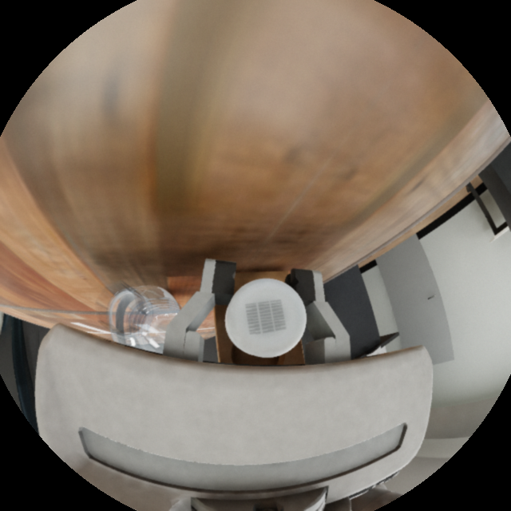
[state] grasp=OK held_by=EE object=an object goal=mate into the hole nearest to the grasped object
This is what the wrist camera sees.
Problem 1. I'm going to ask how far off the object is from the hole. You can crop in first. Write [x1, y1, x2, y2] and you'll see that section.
[150, 260, 340, 450]
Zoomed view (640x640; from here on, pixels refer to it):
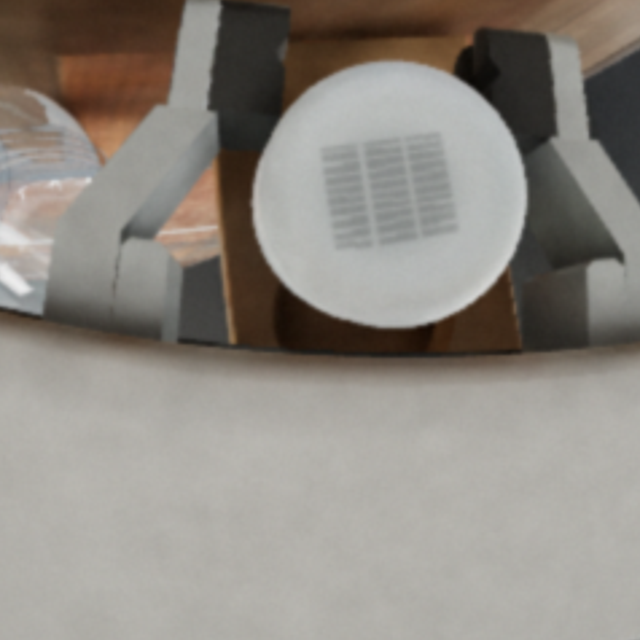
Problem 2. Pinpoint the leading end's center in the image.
(370, 204)
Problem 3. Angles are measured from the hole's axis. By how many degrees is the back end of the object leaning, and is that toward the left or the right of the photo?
3°, toward the left.
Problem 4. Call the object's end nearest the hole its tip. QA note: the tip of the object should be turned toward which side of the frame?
Left
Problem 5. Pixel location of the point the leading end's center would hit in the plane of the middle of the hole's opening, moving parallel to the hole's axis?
(326, 226)
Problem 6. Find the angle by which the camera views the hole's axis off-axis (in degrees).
14
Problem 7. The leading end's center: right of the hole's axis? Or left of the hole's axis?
left
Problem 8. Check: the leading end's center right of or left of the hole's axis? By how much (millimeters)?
7.8 mm left
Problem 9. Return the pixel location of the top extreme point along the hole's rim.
(366, 224)
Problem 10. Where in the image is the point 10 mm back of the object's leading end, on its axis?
(385, 197)
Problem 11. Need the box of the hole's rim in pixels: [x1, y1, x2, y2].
[273, 225, 455, 403]
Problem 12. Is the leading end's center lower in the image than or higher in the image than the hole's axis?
higher
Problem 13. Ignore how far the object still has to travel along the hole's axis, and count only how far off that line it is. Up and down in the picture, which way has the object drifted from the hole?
Up
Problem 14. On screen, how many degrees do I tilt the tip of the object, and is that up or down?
3°, down
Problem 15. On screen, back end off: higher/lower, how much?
Lower, 3°
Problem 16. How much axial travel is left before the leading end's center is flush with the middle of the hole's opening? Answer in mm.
Hard to tell from nearly end-on: roughly 28 to 42 mm. A side view would help.
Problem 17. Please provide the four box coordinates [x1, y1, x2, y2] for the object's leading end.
[252, 91, 481, 319]
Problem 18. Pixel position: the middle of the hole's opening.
(367, 314)
